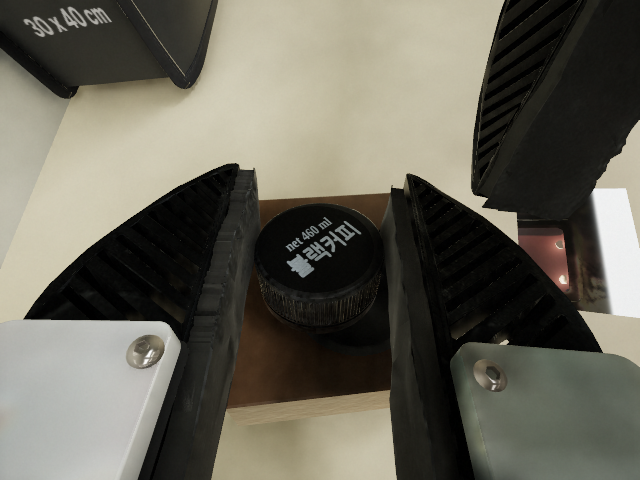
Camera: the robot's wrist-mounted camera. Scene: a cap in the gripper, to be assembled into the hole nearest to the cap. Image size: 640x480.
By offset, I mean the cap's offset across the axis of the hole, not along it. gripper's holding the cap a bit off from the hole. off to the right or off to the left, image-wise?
to the left
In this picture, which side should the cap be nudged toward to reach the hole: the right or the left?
It should be nudged toward the right.
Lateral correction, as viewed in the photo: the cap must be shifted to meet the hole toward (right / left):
Right
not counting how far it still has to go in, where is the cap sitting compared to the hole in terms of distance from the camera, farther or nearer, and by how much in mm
nearer, 2.5 mm
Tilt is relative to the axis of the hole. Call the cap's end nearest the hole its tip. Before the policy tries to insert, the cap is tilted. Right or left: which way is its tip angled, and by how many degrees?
Right, 2 degrees
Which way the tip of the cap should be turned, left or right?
It should be turned to the left.
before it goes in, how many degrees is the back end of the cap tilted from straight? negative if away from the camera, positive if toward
-4°
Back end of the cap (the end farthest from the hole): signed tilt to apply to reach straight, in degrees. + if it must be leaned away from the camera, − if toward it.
-4°
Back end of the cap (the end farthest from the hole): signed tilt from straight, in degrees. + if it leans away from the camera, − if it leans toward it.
4°
